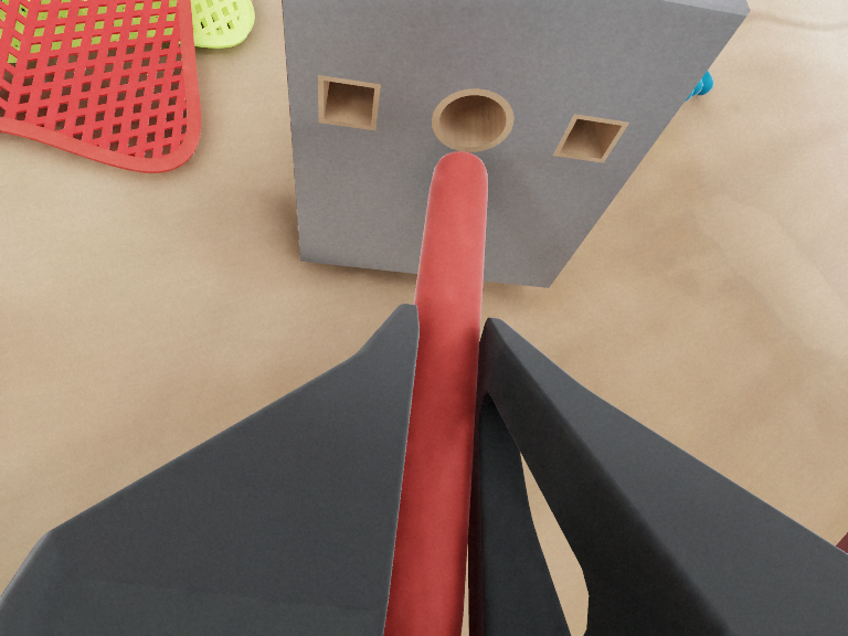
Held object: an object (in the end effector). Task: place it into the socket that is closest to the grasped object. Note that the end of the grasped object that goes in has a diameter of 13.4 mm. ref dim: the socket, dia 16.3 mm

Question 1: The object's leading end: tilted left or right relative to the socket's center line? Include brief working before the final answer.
Leading end at (460,168)
50 mm back along its center line: (441,365)
If it were straight, that would be at (461,369)
The difference has a component of 19.6 px left
At about 5.28 px/mm, that's 19.6 / 5.28 = 3.7 mm
Its back end leans asin(3.7 / 50) = 4° that way, so its leading end points right
So: right
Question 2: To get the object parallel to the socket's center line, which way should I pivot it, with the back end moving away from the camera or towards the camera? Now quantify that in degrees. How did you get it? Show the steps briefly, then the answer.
If it were straight, the object would be seen about 48° from end-on
It's seen about 46° from end-on
Its back end leans 48 - 46 = 2° towards the camera, so its leading end points away from the camera
So: away, 2 degrees
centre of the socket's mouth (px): (472,122)
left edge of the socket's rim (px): (439,123)
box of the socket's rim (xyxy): [439, 95, 506, 147]
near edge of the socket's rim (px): (472,95)
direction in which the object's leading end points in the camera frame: [0.10, -0.87, 0.47]
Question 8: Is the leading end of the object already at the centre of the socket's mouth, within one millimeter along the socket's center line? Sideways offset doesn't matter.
no
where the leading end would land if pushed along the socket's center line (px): (460,122)
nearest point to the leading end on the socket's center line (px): (473,168)
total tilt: 5 degrees
